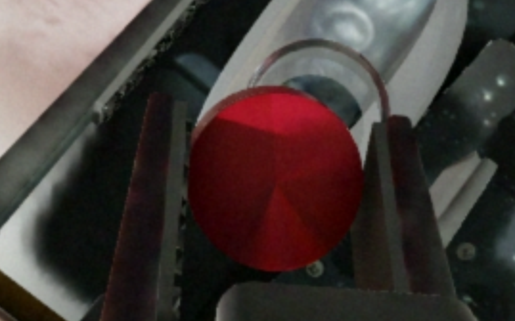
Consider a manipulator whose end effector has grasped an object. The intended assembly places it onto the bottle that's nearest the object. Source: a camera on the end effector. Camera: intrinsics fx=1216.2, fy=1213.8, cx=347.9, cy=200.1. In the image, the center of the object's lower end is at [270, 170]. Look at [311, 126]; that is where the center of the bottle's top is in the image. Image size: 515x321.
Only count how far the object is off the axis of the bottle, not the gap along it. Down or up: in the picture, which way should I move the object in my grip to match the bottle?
up

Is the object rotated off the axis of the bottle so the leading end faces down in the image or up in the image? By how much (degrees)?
4 deg down

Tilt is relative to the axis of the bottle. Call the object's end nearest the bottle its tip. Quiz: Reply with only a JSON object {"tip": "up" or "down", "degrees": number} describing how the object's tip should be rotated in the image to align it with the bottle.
{"tip": "up", "degrees": 4}

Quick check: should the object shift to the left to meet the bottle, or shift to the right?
It should shift to the right.

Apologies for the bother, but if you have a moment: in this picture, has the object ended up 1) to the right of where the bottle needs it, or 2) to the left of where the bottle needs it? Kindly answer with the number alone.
2

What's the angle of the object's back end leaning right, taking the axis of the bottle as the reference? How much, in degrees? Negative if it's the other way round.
8

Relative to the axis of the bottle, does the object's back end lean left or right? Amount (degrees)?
8 deg right

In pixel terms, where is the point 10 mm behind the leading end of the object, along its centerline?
[273, 177]

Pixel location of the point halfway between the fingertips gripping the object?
[273, 166]

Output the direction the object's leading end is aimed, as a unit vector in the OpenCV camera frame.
[-0.12, -0.14, 0.98]

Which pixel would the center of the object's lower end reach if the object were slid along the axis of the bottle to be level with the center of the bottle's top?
[272, 165]
